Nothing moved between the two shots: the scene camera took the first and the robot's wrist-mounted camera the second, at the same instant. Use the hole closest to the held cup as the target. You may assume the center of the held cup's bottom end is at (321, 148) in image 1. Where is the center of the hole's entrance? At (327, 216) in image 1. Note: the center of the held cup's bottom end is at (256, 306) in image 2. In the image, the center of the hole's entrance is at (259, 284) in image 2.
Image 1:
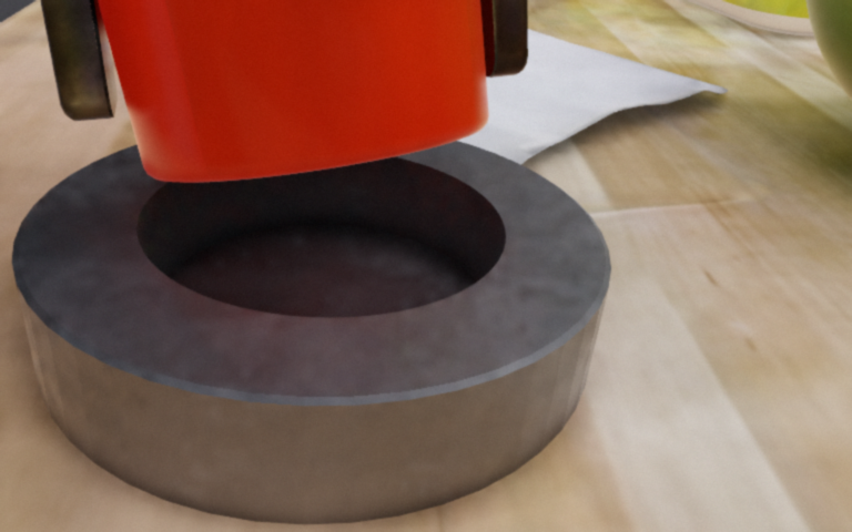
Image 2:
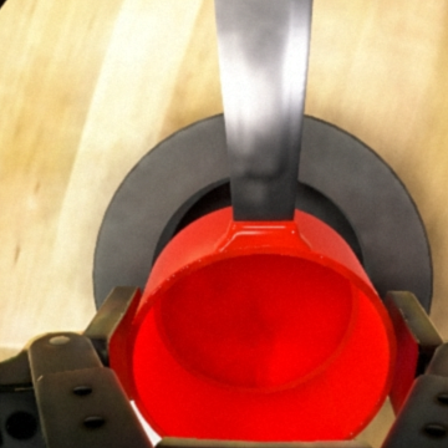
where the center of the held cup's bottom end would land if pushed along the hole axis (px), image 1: (320, 205)
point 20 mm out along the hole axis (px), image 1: (329, 109)
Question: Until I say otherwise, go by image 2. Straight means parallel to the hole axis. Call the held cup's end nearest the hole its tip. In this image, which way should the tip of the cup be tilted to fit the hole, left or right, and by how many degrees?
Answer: Right, 7 degrees
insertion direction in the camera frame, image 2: [0.11, -0.13, 0.99]
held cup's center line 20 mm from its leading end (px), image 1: (301, 31)
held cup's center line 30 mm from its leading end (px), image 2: (261, 369)
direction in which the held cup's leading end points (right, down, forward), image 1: [0.13, 0.95, 0.27]
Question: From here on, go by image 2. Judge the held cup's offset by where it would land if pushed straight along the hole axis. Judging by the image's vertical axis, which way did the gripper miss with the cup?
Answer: Down
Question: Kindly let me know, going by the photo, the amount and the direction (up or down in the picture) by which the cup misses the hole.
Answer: Down, 4.3 mm
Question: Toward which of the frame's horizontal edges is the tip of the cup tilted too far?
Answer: Toward the top edge
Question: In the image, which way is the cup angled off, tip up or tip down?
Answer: Tip up
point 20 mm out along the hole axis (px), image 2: (253, 296)
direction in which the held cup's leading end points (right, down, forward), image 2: [-0.01, -0.43, 0.90]
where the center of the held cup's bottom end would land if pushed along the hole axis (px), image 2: (259, 299)
